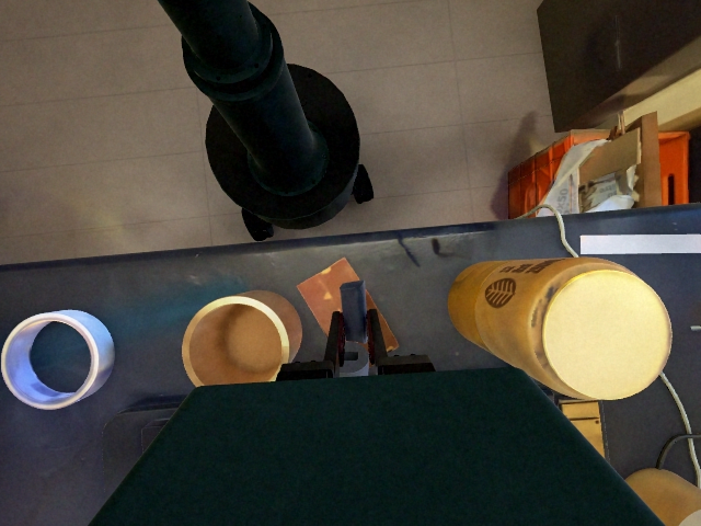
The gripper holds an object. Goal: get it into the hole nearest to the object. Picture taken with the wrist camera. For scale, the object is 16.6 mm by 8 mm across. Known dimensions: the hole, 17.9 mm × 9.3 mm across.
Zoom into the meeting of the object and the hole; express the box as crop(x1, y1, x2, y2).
crop(270, 270, 410, 410)
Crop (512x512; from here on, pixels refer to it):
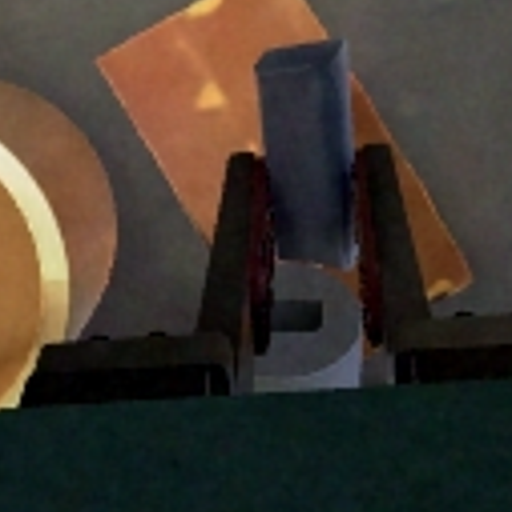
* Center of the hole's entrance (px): (283, 315)
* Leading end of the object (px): (316, 257)
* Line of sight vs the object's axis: 48°
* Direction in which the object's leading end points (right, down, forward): [0.08, 0.89, 0.45]
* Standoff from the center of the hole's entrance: 21 mm
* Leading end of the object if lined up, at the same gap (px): (282, 241)
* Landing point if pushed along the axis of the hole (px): (314, 332)
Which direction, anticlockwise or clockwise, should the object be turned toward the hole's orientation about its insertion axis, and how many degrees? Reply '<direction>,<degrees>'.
anticlockwise,19
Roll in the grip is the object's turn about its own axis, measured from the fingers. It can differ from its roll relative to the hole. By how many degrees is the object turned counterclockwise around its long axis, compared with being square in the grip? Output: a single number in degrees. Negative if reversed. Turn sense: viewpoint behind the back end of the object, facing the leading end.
-19
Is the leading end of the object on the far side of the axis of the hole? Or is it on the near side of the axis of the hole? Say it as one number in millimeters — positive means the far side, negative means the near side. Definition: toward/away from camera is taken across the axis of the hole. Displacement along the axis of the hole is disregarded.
-5
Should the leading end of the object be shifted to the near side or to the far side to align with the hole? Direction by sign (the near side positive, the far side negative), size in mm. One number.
-5
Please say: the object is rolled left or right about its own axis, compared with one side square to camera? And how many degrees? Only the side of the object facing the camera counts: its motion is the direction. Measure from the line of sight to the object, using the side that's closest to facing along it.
21° left
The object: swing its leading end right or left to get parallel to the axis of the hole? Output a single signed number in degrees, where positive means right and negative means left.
-5
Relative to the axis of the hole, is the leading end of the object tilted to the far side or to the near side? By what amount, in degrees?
0°
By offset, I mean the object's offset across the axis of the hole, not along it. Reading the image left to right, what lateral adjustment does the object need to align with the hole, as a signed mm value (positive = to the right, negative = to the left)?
-7 mm
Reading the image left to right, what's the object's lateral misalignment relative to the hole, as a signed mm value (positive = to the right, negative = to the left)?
+7 mm
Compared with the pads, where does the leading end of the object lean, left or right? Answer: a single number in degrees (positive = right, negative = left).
0
